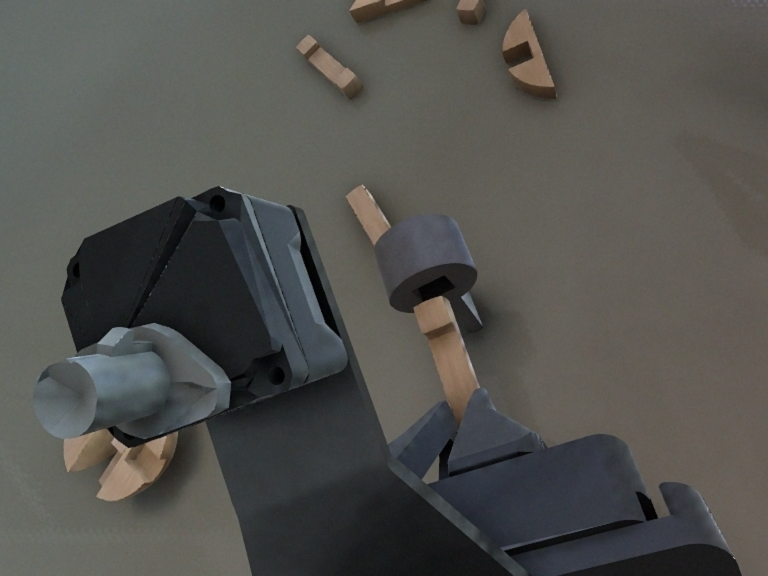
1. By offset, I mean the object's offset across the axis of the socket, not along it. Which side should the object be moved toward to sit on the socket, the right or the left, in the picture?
right
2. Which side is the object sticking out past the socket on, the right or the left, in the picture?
left
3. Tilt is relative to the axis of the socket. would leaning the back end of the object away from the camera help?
no
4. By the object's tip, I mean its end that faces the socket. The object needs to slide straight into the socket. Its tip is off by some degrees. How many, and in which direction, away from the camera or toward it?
7 degrees, toward the camera.
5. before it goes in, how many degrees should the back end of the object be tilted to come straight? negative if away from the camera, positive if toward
+7°
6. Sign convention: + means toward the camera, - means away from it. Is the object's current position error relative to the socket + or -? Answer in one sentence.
The error is +.
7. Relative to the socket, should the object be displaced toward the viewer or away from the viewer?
Away from the viewer
